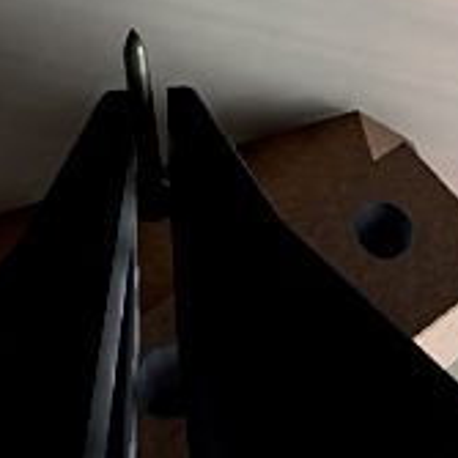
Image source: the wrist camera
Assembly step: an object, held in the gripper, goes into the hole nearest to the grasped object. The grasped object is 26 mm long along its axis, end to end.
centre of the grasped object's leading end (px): (154, 202)
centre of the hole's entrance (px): (168, 381)
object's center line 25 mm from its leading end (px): (132, 31)
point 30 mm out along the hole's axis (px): (148, 281)
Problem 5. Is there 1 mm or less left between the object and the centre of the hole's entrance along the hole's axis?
no
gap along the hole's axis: 0.0322 m
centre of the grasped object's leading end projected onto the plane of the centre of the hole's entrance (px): (173, 317)
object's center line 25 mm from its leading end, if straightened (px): (133, 79)
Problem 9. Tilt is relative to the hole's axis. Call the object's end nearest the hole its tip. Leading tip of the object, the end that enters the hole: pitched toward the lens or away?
Toward the lens
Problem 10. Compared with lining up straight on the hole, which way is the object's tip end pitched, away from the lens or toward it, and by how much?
Toward the lens, 16°
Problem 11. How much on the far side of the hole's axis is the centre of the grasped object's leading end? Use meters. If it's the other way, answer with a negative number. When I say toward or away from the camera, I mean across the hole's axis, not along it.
+0.0081
